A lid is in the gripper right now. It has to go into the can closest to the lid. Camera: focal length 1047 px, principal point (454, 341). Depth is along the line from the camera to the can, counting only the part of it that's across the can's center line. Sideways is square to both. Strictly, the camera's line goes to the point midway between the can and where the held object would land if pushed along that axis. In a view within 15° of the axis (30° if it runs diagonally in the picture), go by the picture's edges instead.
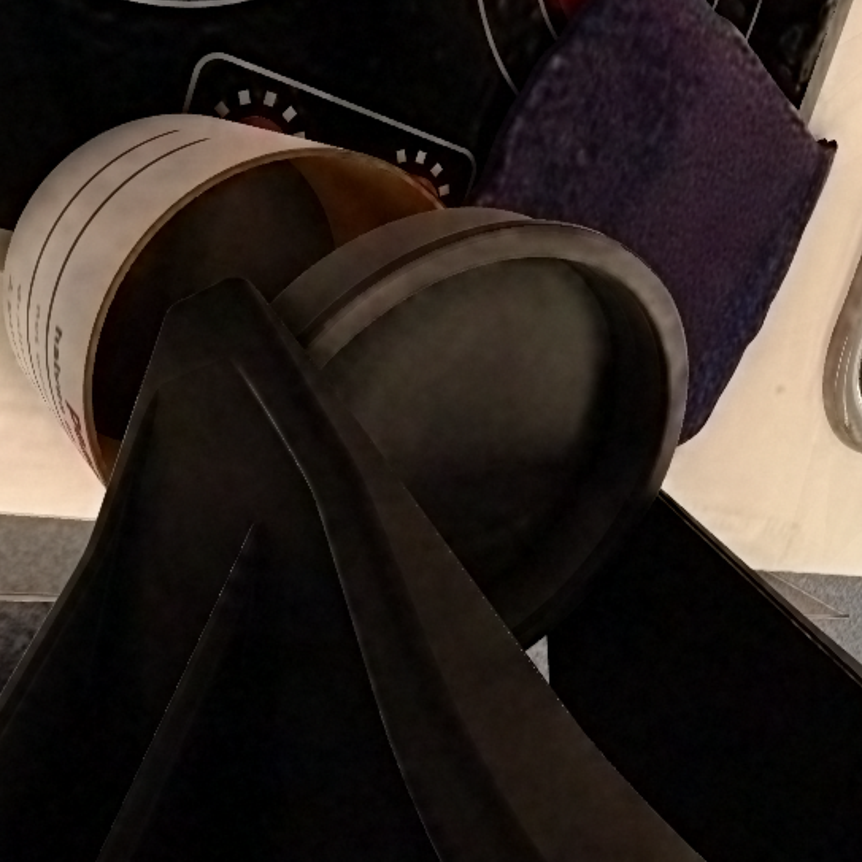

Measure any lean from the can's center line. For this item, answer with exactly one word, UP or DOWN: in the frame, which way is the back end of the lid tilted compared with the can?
DOWN

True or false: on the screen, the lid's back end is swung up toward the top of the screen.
False

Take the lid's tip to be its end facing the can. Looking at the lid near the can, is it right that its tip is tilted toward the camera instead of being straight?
Yes
